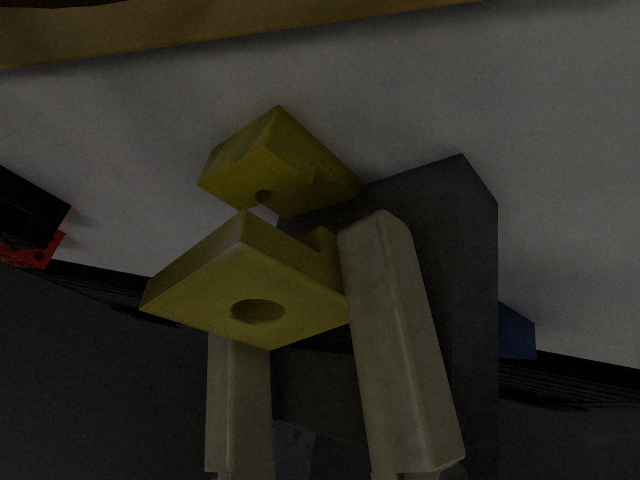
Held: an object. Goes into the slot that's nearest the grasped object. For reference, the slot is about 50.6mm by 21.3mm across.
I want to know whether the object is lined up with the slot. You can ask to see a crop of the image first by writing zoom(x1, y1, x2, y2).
zoom(160, 160, 480, 480)
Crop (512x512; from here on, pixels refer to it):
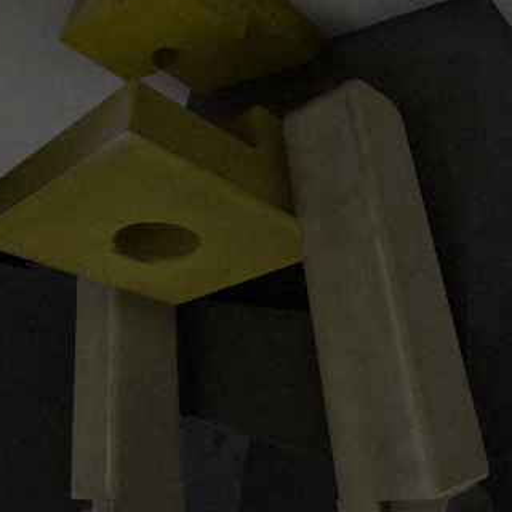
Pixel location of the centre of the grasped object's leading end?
[251, 236]
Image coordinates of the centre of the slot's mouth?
[282, 262]
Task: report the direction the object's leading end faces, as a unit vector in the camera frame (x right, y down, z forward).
[0.68, 0.43, 0.59]
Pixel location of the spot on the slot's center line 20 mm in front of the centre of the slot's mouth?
[223, 235]
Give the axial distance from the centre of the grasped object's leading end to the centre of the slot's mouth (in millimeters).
12.5 mm
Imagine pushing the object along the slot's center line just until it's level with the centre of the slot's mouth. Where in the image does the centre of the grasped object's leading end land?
[286, 252]
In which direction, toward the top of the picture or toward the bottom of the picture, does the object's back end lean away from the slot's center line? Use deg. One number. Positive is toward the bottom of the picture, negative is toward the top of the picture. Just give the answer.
0
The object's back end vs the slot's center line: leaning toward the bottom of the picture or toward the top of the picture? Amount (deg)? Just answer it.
0°
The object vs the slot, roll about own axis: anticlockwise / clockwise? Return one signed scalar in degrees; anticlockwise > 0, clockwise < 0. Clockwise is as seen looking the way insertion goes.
17
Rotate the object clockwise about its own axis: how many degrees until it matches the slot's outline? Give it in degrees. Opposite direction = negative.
17
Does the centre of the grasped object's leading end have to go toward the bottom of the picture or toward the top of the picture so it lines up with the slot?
down
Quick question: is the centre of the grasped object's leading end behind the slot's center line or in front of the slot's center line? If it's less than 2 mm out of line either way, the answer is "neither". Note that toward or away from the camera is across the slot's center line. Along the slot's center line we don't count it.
neither
